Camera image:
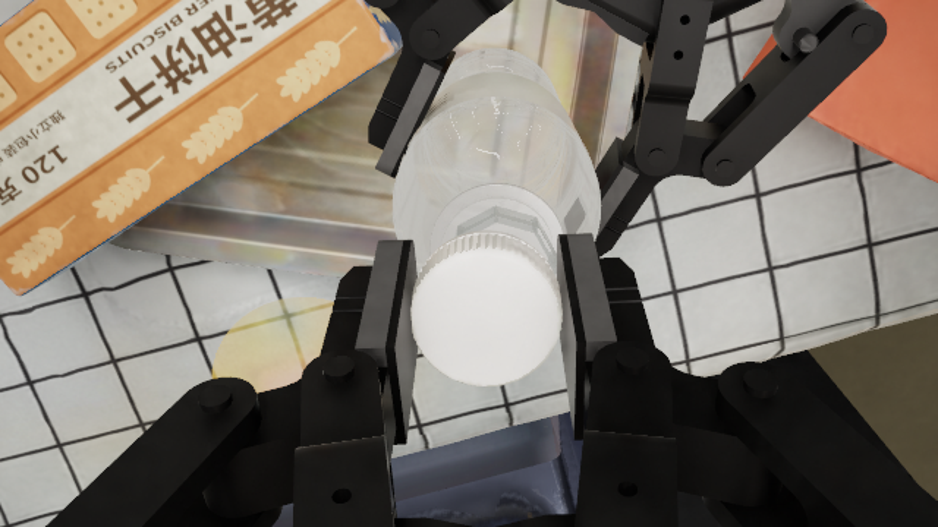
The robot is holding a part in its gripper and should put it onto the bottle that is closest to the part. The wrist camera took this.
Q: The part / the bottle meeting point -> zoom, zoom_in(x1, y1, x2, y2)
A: zoom_in(350, 130, 650, 430)
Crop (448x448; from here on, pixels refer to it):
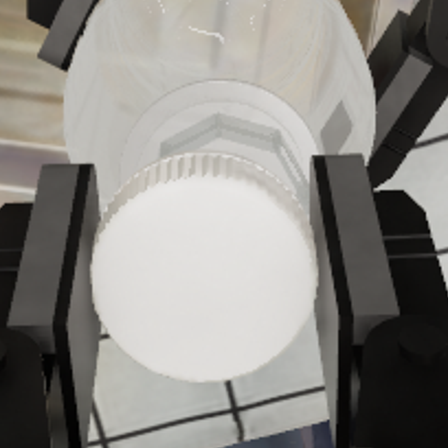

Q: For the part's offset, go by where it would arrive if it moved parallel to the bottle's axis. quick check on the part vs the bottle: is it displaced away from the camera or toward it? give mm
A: away from the camera, 2.3 mm

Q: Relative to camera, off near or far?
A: Far
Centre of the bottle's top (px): (227, 208)
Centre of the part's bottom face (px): (204, 249)
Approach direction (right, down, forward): [0.02, -0.32, 0.95]
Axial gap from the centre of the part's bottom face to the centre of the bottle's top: 10.3 mm
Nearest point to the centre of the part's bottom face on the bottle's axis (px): (228, 233)
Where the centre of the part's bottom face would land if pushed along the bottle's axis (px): (204, 224)
